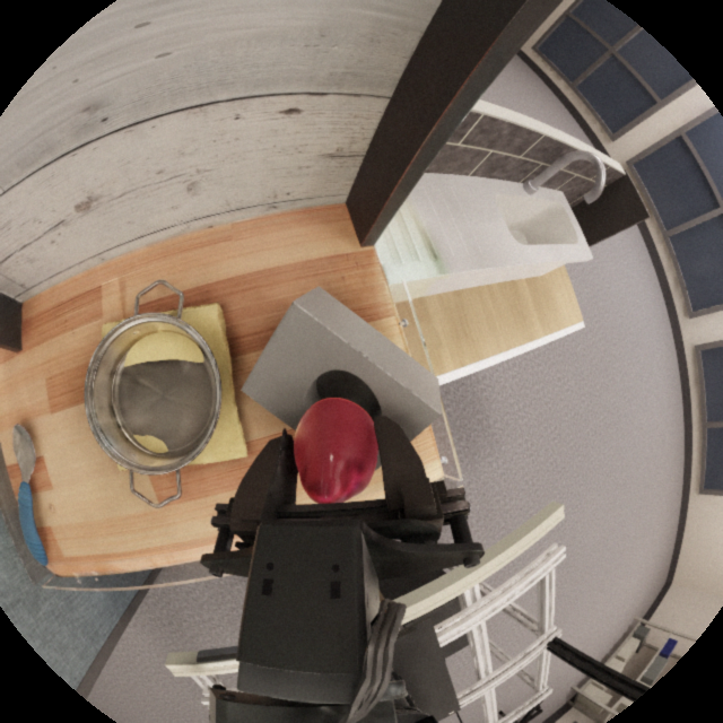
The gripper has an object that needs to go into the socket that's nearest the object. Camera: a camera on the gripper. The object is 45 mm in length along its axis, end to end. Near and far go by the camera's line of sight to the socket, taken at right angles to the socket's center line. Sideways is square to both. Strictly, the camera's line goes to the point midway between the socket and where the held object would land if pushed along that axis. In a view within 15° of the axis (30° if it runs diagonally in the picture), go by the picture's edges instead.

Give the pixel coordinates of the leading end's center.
(336, 431)
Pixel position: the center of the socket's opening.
(340, 409)
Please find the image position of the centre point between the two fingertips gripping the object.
(335, 444)
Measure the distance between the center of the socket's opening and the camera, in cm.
15.7 cm
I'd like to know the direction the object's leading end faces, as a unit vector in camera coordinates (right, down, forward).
[-0.03, -0.52, 0.86]
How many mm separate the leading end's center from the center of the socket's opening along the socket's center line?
10.8 mm
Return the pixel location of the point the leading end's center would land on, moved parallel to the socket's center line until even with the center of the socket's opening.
(341, 419)
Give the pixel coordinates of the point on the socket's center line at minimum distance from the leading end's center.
(335, 421)
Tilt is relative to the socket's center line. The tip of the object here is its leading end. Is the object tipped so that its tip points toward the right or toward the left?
Its tip points toward the left.
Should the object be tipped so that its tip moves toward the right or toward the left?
Its tip should move toward the right.
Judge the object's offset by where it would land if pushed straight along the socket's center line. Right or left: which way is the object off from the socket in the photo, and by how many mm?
Right, 2.2 mm
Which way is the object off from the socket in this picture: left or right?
right
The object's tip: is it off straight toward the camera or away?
Toward, by 2°.
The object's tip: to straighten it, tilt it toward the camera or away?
Away, by 2°.
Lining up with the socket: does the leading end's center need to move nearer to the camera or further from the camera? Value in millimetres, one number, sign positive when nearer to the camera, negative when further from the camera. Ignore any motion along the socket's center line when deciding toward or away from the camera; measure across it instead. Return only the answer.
5.7
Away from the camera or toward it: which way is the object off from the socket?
away
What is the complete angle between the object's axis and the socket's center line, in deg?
14 degrees
